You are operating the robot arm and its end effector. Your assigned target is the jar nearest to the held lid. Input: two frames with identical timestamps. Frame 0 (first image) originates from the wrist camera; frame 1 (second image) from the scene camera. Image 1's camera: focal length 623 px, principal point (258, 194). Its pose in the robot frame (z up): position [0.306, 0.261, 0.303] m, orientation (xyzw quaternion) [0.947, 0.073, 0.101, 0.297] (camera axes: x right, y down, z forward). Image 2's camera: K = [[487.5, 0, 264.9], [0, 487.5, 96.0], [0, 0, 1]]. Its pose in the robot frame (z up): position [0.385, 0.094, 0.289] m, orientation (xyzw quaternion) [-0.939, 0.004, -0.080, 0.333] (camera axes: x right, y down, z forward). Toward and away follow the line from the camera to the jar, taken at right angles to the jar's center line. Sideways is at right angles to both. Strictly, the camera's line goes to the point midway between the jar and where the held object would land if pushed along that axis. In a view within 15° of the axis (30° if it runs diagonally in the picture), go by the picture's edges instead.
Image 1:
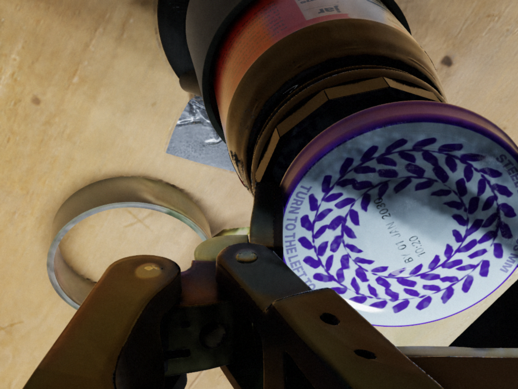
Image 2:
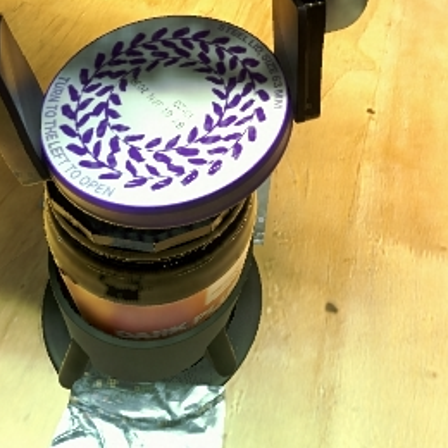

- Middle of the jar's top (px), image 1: (365, 186)
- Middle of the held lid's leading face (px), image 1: (400, 216)
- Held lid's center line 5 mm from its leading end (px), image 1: (403, 228)
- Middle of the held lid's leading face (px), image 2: (170, 114)
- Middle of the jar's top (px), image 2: (152, 143)
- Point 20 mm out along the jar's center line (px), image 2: (149, 101)
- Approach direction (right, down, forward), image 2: [-0.15, 0.63, 0.76]
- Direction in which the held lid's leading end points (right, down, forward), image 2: [0.02, 0.64, 0.77]
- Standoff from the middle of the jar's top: 1.4 cm
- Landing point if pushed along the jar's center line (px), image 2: (171, 142)
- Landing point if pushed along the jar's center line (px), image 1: (384, 186)
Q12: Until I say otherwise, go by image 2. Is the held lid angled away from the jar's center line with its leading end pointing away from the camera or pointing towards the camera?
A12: Towards
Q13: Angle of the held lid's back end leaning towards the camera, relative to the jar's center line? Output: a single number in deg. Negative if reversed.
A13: -2.1
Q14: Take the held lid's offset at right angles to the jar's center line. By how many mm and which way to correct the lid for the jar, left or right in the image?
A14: 5 mm left
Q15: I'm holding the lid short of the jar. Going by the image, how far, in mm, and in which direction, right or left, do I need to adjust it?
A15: 5 mm, left
